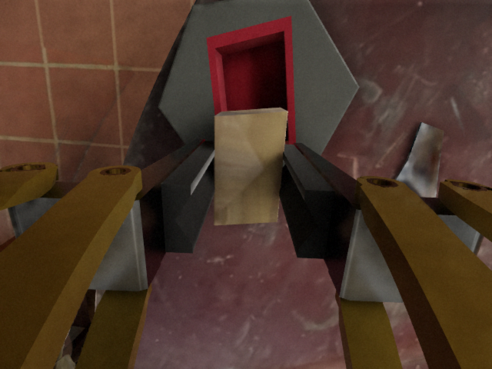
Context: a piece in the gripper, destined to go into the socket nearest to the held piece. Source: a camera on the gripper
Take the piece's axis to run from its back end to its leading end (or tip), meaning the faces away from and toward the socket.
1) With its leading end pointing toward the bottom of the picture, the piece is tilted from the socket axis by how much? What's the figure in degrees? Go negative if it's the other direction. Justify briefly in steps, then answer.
Leading end at [248, 157]
20 mm back along its center line: [248, 167]
If it were straight, that would be at [243, 164]
The difference has a component of 3.1 px toward the bottom of the picture
At about 2.1 px/mm, that's 3.1 / 2.1 = 1.5 mm
Its back end leans asin(1.5 / 20) = 4° that way, so its leading end points toward the top of the picture
So: -4
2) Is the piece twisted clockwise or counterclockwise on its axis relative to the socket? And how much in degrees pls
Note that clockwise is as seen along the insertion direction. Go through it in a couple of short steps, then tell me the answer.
Across its leading end, its midline runs from [220, 156] to [276, 158]
Matched to the socket, that would run from [220, 159] to [276, 155]
So it's rolled about 8° clockwise
So: clockwise, 8 degrees
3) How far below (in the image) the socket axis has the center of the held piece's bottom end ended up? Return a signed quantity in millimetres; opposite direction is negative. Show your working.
Leading end at [248, 157], socket at [252, 97]
Gap along the axis ≈ 6.5 mm
Pushed straight in, it lands at [249, 155]
Its miss has a component of 58.2 px toward the bottom of the picture
Scale that way ≈ 1.86 px/mm
Offset = 58.2 / 1.86 = 31.3 mm
So: 31.3
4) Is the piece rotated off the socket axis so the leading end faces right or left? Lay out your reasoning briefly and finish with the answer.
Leading end at [248, 157]
20 mm back along its center line: [248, 167]
If it were straight, that would be at [243, 164]
The difference has a component of 4.7 px right
At about 2.12 px/mm, that's 4.7 / 2.12 = 2.2 mm
Its back end leans asin(2.2 / 20) = 6° that way, so its leading end points left
So: left
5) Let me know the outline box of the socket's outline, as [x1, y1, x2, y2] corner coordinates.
[215, 30, 288, 155]
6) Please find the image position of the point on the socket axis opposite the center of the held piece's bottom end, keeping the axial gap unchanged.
[251, 96]
